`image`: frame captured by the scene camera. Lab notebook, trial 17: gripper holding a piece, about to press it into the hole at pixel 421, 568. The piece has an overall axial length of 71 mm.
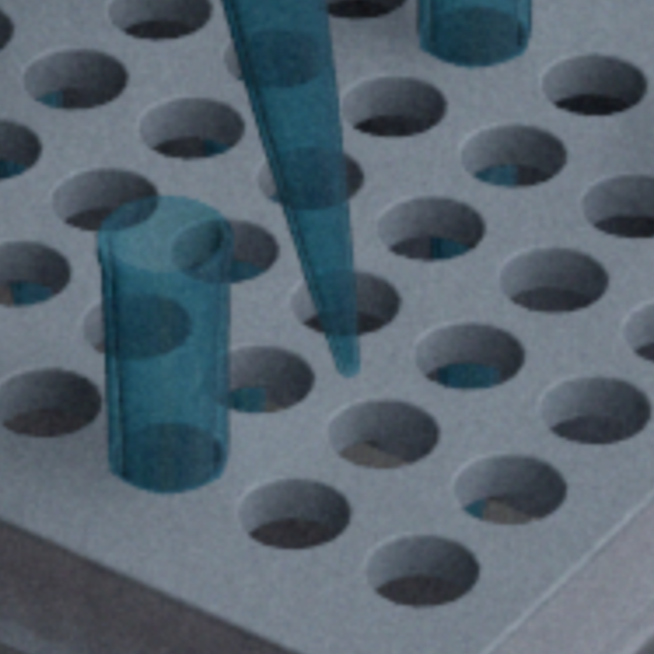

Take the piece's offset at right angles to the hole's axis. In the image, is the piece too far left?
Yes

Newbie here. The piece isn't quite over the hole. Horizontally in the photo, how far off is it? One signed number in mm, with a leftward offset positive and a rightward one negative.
+5 mm

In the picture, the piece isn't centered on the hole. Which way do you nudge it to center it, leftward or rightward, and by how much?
Rightward, 5 mm

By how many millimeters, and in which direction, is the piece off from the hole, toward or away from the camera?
3 mm away from the camera

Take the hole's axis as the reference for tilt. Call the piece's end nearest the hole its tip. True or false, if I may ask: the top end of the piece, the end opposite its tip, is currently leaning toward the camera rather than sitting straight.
True

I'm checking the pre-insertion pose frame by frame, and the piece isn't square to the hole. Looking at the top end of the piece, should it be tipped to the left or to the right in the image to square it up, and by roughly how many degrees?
To the right, about 7°
